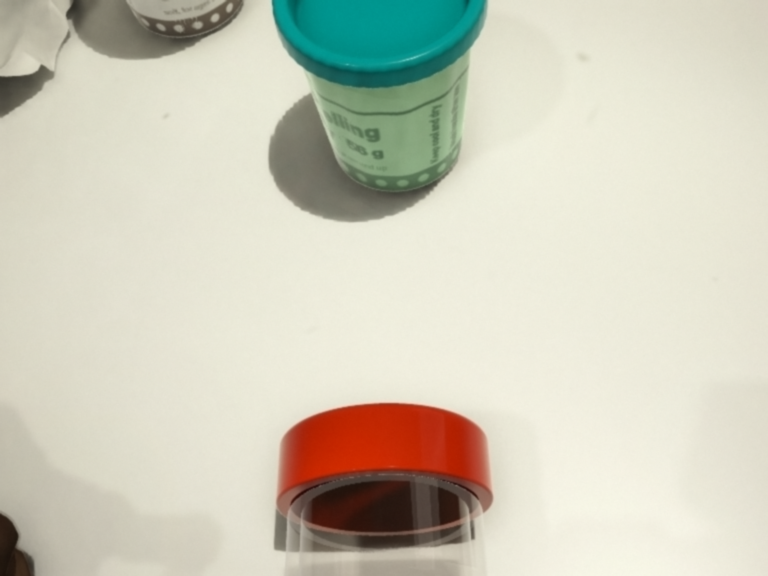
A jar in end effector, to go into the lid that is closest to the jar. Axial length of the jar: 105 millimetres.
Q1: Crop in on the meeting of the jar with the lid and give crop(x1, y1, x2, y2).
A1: crop(200, 176, 600, 576)
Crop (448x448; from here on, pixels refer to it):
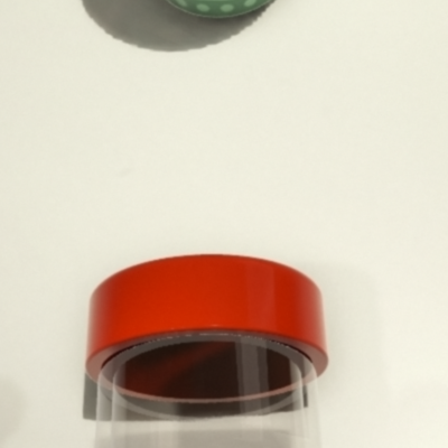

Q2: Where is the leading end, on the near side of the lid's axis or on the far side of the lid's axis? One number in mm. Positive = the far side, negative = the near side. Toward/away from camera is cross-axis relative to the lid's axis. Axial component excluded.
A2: -6

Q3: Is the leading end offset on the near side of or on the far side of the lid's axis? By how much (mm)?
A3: near side, 6 mm

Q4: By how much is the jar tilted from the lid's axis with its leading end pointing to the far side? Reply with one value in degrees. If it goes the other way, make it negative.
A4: 7

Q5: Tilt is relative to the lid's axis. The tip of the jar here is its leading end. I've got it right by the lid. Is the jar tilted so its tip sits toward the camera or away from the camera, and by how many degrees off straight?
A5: Tip away from the camera, 7°

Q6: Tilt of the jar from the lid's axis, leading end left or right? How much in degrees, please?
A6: 0°

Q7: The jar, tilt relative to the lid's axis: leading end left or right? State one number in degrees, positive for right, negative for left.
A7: 0

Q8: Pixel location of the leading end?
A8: [207, 380]

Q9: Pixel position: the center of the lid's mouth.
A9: [206, 368]

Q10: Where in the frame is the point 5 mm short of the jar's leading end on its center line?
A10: [207, 408]

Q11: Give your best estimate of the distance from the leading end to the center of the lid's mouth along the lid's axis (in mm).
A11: 4 mm

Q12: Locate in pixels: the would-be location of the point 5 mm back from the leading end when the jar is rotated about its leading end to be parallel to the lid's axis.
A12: [207, 409]

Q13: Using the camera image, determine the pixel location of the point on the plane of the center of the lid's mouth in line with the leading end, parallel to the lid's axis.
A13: [206, 358]
